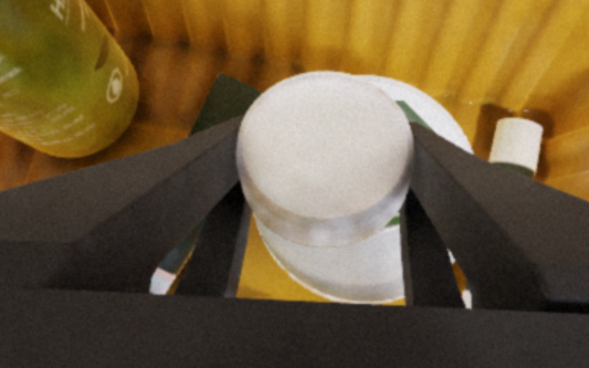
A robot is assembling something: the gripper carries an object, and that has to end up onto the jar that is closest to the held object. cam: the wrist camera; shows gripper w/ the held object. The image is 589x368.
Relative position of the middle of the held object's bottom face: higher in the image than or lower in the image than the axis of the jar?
lower
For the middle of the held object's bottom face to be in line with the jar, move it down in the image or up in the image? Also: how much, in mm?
up, 6.4 mm
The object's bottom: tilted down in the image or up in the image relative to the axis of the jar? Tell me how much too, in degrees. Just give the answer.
down, 16°
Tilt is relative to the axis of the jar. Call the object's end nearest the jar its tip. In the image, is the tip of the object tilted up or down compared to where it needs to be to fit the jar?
down
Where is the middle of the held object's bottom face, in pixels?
[325, 167]
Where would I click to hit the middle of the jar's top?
[379, 154]
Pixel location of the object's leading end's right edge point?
[410, 167]
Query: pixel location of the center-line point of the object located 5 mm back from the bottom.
[325, 153]
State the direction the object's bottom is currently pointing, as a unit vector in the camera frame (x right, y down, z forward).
[-0.01, 0.51, 0.86]
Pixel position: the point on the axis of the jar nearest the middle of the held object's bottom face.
[386, 134]
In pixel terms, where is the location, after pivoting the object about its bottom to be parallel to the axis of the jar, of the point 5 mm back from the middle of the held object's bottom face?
[325, 160]
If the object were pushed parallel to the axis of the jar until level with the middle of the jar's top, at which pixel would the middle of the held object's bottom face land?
[325, 183]
